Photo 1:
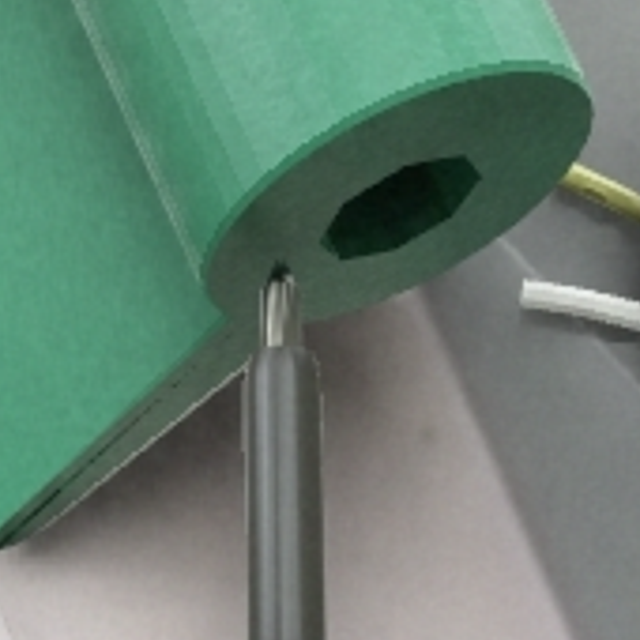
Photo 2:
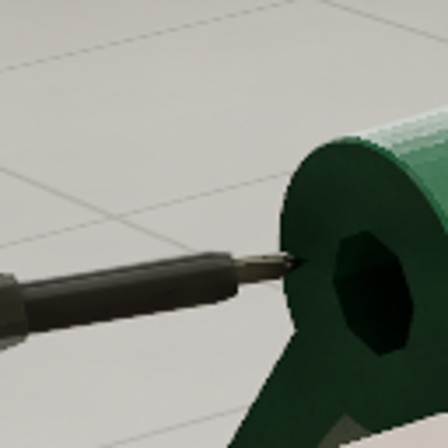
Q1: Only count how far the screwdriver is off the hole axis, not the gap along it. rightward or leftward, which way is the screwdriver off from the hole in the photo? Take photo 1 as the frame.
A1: leftward
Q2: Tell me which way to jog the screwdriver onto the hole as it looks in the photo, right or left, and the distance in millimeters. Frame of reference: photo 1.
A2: Right, 9.2 millimeters
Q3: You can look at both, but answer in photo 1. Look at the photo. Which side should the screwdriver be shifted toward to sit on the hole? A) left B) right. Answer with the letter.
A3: B
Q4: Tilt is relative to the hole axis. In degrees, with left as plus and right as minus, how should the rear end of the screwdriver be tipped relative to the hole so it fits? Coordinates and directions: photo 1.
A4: -22°
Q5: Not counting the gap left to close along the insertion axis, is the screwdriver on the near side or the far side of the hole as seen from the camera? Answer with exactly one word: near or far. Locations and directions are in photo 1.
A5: near
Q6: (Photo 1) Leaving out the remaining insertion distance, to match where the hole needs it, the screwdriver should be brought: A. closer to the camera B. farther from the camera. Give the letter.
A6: B
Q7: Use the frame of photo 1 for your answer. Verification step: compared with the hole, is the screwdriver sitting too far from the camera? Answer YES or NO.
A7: NO
